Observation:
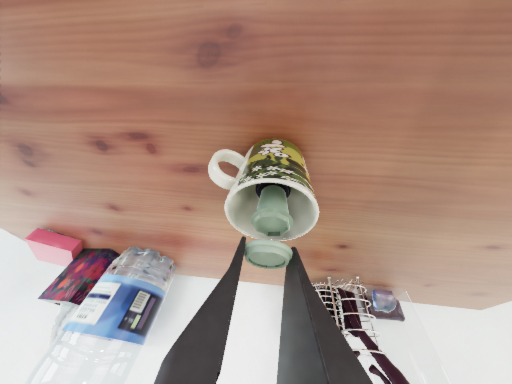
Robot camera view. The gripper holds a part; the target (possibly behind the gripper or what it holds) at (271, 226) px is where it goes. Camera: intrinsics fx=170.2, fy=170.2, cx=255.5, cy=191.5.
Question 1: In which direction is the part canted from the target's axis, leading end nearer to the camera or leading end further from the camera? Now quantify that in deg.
nearer, 4 deg
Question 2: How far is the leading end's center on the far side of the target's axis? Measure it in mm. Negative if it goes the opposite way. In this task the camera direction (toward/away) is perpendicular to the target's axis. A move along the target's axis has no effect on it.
0.7
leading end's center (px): (267, 251)
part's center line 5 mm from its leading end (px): (266, 257)
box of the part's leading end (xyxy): [242, 239, 292, 261]
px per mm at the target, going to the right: 1.2
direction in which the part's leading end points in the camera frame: [0.11, -0.73, 0.68]
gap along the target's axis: 21.5 mm
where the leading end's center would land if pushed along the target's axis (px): (268, 226)
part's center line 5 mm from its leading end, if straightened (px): (266, 257)
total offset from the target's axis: 2.1 mm
